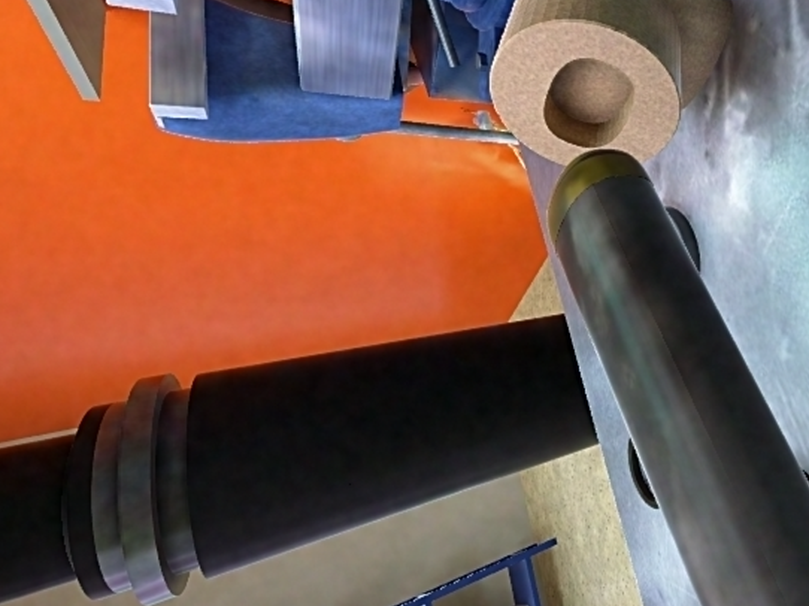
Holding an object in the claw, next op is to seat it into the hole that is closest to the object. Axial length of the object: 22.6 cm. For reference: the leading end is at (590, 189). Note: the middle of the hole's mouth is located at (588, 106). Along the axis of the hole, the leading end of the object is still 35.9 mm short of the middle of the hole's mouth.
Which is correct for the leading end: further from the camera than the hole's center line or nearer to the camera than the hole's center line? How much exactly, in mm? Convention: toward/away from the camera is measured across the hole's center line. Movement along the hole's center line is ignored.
Nearer, 4.9 mm
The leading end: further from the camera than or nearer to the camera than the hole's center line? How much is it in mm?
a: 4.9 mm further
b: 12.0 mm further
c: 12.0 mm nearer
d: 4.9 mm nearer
d
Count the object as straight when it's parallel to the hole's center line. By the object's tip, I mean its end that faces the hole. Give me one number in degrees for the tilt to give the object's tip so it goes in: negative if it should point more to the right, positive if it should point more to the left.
-24°
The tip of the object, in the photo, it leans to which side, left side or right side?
left
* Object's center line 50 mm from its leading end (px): (674, 370)
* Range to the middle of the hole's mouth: 16.0 cm
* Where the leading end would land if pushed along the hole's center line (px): (602, 95)
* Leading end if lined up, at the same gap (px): (574, 200)
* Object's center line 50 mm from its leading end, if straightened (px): (563, 391)
